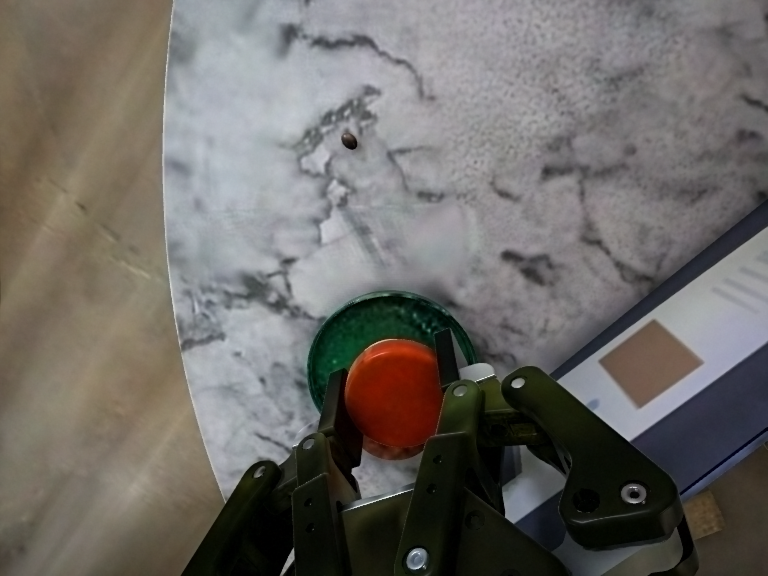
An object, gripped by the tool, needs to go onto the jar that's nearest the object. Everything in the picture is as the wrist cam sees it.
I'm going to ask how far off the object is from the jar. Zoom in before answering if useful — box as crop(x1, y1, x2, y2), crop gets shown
crop(200, 170, 540, 510)
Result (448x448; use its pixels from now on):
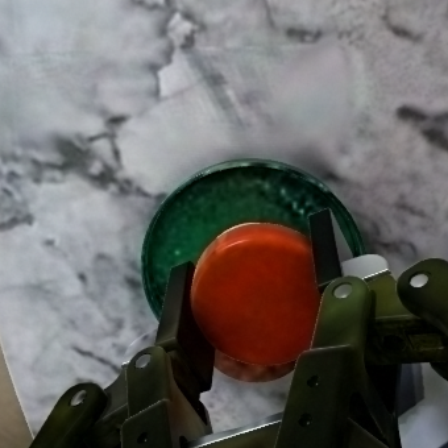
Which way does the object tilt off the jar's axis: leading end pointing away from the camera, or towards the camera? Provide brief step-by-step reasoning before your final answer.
Leading end at (263, 287)
10 mm back along its center line: (262, 305)
If it were straight, that would be at (262, 301)
The difference has a component of 3.6 px away from the camera
At about 3.17 px/mm, that's 3.6 / 3.17 = 1.1 mm
Its rear end leans asin(1.1 / 10) = 6° that way, so its leading end points towards the camera
Answer: towards
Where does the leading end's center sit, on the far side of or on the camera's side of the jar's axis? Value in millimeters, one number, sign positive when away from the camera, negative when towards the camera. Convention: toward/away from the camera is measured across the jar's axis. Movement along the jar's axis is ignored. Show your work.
Leading end at (263, 287), jar at (254, 329)
Gap along the axis ≈ 13.1 mm
Pushed straight on, it lands at (264, 270)
Its miss has a component of 59.7 px towards the camera
Scale that way ≈ 2.8 px/mm
Offset = 59.7 / 2.8 = 21.3 mm
Answer: -21.3
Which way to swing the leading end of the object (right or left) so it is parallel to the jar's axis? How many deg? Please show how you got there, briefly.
Leading end at (263, 287)
10 mm back along its center line: (262, 305)
If it were straight, that would be at (262, 301)
The difference has a component of 0.5 px left
At about 3.45 px/mm, that's 0.5 / 3.45 = 0.1 mm
Its rear end leans asin(0.1 / 10) = 1° that way, so its leading end points right
Answer: left, 1 degree
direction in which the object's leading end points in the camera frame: [0.07, -0.33, 0.94]
